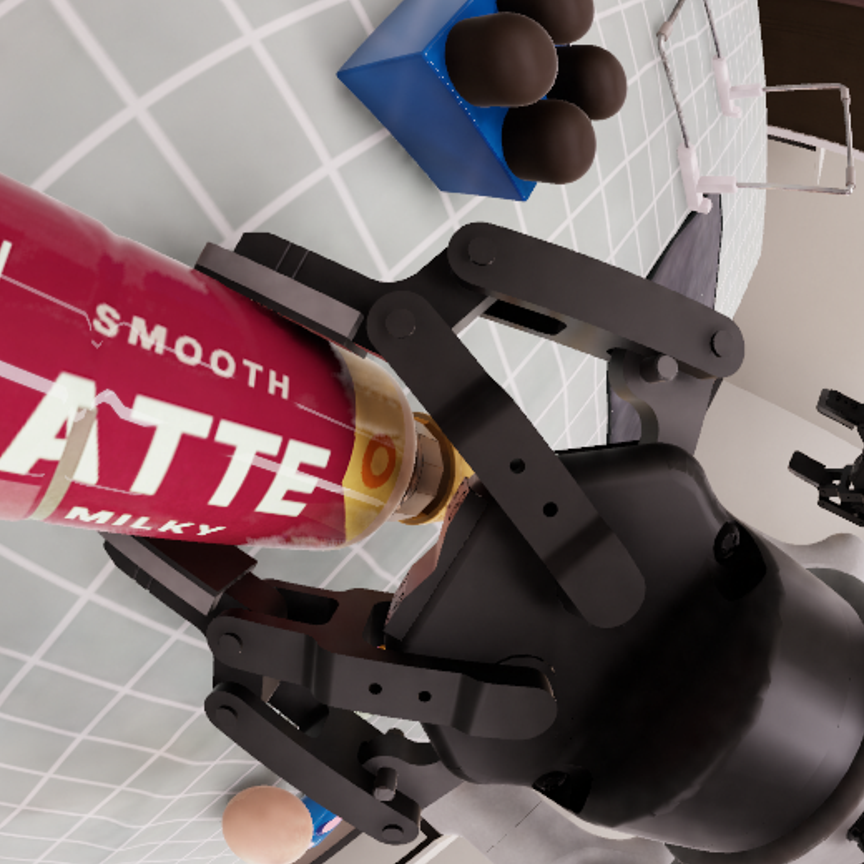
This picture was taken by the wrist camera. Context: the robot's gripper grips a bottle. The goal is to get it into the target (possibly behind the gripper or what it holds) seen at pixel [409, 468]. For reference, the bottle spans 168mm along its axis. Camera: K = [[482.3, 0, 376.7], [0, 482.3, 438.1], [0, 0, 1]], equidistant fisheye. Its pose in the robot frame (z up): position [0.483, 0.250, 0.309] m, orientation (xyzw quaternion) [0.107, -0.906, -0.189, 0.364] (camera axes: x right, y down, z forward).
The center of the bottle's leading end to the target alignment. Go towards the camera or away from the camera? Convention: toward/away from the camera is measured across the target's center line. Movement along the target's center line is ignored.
away
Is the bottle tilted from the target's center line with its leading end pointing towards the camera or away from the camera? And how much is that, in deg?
11° away
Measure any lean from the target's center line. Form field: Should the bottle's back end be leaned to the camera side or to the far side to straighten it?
The back end should be leaned 11° to the far side.
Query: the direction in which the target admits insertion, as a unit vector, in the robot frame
[-1.00, 0.00, 0.00]
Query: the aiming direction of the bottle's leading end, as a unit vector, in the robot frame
[-0.97, 0.21, -0.10]
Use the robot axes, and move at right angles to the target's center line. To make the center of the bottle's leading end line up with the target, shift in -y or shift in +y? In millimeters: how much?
0.9 mm +y
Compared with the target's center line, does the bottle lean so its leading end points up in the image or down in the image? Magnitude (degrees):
8° down
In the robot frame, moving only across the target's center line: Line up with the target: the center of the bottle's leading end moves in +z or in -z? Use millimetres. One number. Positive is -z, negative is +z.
3.0
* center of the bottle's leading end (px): (397, 469)
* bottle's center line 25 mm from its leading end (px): (352, 457)
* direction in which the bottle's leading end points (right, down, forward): [0.56, 0.20, 0.80]
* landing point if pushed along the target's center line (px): (416, 469)
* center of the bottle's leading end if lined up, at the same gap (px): (390, 468)
